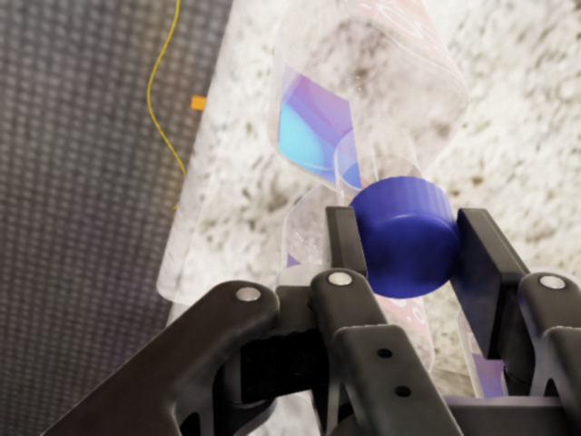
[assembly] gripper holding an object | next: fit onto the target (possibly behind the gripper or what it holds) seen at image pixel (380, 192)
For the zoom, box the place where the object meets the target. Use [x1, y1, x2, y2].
[290, 120, 470, 300]
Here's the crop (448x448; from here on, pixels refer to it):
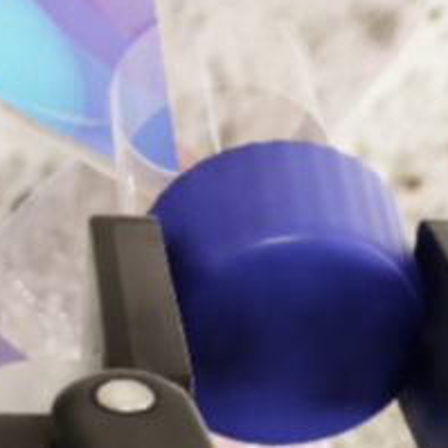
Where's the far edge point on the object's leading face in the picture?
(289, 356)
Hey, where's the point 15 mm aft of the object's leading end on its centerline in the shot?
(287, 338)
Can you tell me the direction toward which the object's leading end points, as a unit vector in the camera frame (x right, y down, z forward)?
[0.01, -0.59, 0.81]
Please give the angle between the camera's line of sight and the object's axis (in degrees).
37 degrees
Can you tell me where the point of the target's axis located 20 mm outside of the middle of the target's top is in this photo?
(245, 280)
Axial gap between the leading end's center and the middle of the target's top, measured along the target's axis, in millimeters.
10.4 mm
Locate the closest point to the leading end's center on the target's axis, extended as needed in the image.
(235, 230)
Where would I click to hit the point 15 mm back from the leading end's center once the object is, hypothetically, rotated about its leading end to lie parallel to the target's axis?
(287, 335)
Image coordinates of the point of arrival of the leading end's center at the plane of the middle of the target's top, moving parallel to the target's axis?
(259, 205)
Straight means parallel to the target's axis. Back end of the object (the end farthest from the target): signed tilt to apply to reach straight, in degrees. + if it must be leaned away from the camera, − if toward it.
-2°
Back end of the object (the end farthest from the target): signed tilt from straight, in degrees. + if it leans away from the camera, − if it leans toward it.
2°
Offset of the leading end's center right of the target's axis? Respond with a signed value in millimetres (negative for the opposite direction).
3.2
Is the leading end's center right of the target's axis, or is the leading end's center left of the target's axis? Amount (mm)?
Right, 3.2 mm
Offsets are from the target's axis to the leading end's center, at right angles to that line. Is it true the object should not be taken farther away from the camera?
Yes
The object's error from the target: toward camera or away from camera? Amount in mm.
Away from camera, 4.2 mm.
